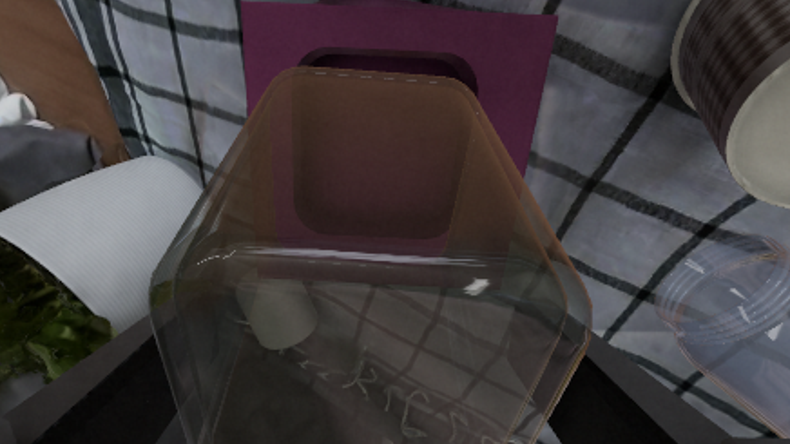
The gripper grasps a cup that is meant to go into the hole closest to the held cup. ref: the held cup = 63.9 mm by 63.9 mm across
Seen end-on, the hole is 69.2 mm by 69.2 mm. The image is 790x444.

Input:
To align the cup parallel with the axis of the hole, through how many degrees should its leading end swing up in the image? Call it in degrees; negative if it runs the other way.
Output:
-12
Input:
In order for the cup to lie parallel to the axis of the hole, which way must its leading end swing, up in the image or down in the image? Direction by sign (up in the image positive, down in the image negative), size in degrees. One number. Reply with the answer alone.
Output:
-12
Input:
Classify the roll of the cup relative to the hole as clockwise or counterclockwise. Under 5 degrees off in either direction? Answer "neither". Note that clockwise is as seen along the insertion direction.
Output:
neither
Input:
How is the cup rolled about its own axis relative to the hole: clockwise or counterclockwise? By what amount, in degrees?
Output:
1 degree clockwise
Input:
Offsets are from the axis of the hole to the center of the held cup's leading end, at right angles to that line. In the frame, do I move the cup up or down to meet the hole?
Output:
up
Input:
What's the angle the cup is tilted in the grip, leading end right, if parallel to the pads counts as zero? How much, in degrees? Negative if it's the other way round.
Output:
0
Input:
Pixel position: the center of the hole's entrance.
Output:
(380, 151)
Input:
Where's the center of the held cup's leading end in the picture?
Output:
(365, 182)
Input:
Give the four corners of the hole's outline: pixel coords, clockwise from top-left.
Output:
(290, 44), (484, 54), (455, 240), (294, 232)
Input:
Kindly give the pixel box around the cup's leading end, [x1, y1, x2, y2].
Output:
[259, 62, 490, 272]
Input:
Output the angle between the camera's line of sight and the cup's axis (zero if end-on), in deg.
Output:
21
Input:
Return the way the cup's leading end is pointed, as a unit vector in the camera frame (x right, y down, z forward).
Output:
[0.03, -0.61, 0.79]
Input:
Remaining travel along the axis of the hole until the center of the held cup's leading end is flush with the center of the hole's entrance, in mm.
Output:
Can't tell exactly from nearly end-on: probably 25 to 43 mm. A side view would settle it.
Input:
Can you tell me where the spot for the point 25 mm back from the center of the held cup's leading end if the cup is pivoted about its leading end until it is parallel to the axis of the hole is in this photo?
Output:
(365, 199)
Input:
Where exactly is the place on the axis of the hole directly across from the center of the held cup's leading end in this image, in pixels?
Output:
(384, 164)
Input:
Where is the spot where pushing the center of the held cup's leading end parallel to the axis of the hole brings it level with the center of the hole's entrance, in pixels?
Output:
(365, 167)
